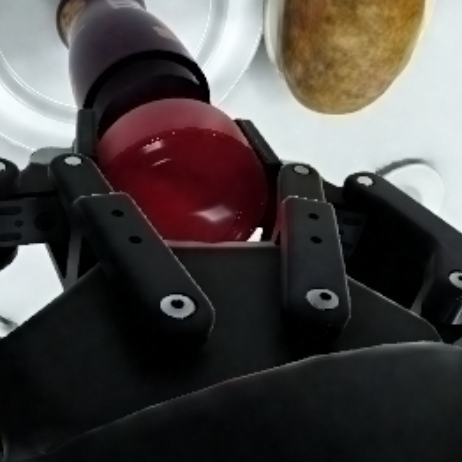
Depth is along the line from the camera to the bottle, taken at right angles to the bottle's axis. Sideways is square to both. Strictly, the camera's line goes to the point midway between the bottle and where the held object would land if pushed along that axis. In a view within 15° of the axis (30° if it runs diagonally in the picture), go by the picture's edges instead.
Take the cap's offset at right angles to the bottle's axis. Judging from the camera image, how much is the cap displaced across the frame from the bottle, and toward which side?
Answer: 2 mm toward the left

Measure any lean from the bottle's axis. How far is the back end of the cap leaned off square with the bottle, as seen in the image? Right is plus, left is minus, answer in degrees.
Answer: -5°

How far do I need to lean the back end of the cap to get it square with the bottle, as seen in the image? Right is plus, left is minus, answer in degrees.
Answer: 5°

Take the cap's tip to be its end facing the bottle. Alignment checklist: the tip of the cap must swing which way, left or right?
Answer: left

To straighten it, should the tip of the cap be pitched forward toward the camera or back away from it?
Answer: The tip should be pitched forward toward the camera.
